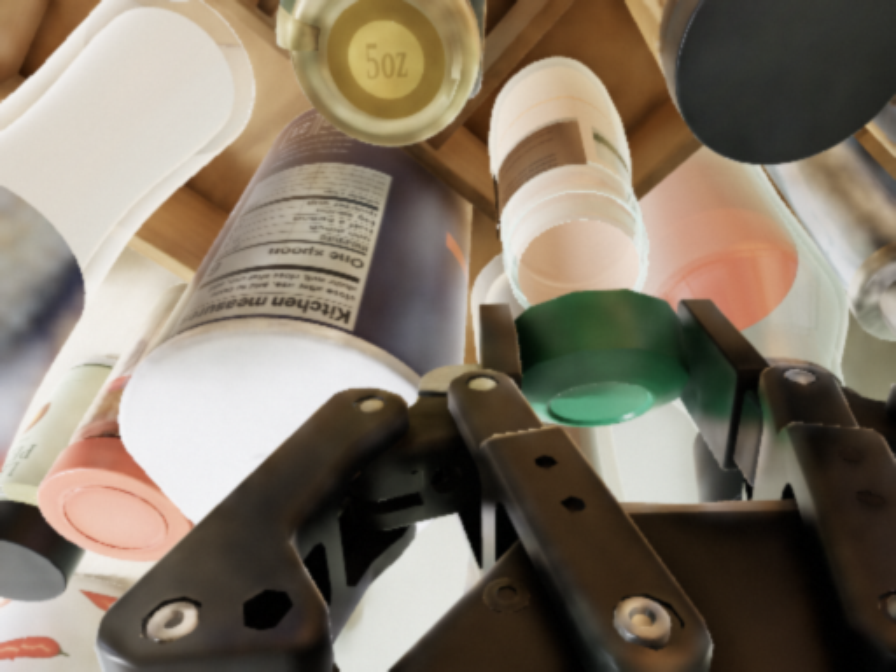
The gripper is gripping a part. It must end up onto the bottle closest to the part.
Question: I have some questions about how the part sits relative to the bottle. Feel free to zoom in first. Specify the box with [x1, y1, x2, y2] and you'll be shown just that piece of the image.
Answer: [390, 130, 720, 460]
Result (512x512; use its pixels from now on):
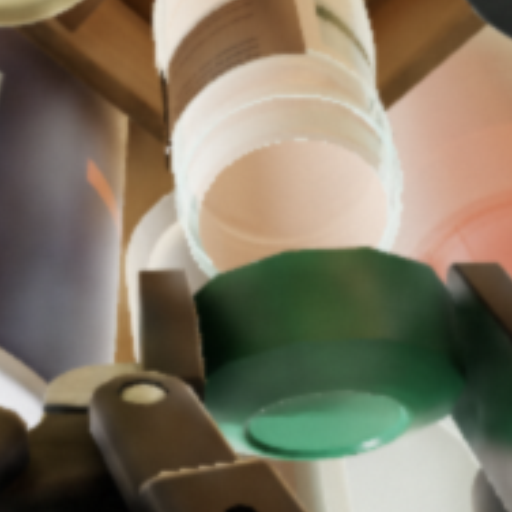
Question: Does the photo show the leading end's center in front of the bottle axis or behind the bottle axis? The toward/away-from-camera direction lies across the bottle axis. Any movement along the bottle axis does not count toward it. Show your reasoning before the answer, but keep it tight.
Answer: Leading end at [310, 320], bottle at [292, 224]
Gap along the axis ≈ 21.2 mm
Pushed straight on, it lands at [296, 239]
Its miss has a component of 15.0 px away from the viewer
Scale that way ≈ 4.99 px/mm
Offset = 15.0 / 4.99 = 3.0 mm
Answer: behind
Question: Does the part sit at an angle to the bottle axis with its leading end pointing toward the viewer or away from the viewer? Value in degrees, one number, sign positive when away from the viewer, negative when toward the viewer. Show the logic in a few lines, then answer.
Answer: If it were straight, the part would be seen about 40° from end-on
It's seen about 61° from end-on
Its back end leans 61 - 40 = 21° away from the viewer, so its leading end points toward the viewer
Answer: -21
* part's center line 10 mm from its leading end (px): [318, 380]
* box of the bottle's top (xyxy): [186, 131, 402, 307]
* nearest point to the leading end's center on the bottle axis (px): [305, 305]
